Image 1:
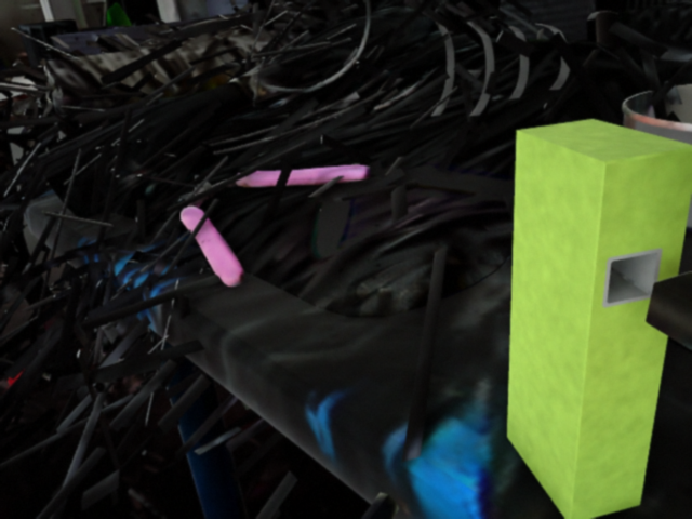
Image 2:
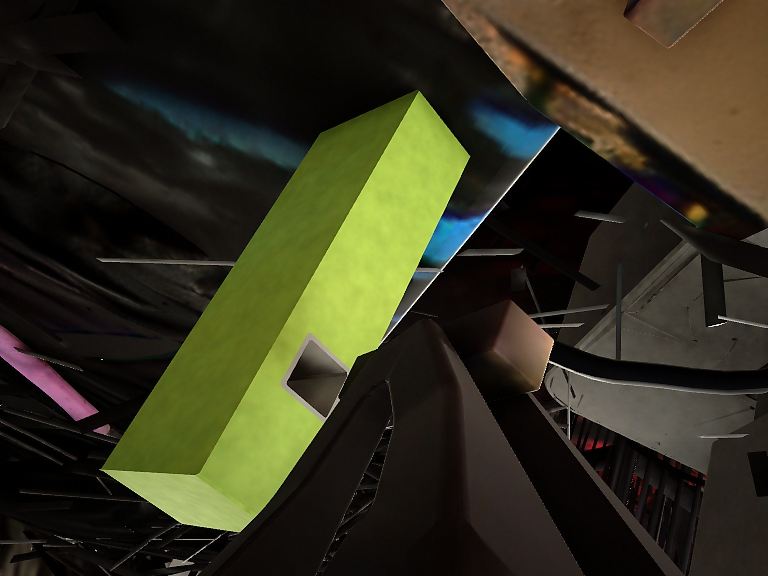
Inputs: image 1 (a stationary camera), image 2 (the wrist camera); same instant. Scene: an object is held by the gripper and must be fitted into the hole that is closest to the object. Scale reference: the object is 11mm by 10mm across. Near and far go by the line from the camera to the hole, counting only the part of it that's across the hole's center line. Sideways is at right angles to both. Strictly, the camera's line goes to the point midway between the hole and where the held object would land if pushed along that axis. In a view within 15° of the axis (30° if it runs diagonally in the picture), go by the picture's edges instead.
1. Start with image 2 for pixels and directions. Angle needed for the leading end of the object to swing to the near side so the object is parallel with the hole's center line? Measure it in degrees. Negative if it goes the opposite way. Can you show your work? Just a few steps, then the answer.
If it were straight, the object would be seen about 43° from end-on
It's seen about 38° from end-on
Its rear end leans 43 - 38 = 5° to the near side, so its leading end points to the far side
Answer: 5

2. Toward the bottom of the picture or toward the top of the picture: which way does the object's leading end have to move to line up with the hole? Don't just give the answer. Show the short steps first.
Leading end at (367, 392), hole at (318, 378)
Gap along the axis ≈ 13.9 mm
Pushed straight in, it lands at (320, 395)
Its miss has a component of 17.5 px toward the bottom of the picture
Scale that way ≈ 4.98 px/mm
Offset = 17.5 / 4.98 = 3.5 mm
Answer: Up

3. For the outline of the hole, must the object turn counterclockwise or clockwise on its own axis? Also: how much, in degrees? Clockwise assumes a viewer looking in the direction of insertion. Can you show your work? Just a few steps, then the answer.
Across its leading end, its midline runs from (346, 376) to (387, 409)
Matched to the hole, that would run from (346, 376) to (388, 408)
So it's rolled about 1° clockwise
Answer: 1° counterclockwise

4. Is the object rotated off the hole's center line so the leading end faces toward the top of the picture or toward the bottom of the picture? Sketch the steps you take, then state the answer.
Leading end at (367, 392)
30 mm back along its center line: (477, 358)
If it were straight, that would be at (493, 384)
The difference has a component of 27.4 px toward the top of the picture
At about 6.26 px/mm, that's 27.4 / 6.26 = 4.4 mm
Its rear end leans asin(4.4 / 30) = 8° that way, so its leading end points toward the bottom of the picture
Answer: Down

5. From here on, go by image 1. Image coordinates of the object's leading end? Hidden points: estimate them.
(667, 296)

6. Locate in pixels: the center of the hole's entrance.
(632, 278)

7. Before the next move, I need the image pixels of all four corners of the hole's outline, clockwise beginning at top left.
(611, 261), (657, 252), (651, 294), (606, 303)

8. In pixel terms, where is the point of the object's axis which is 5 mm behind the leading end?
(688, 307)

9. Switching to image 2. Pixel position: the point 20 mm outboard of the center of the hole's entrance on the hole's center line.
(387, 372)

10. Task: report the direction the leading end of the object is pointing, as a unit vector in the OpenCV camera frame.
[-0.61, 0.29, 0.74]

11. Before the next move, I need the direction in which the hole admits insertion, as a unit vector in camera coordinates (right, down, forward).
[-0.69, 0.14, 0.71]

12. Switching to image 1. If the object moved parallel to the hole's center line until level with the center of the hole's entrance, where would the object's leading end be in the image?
(624, 270)
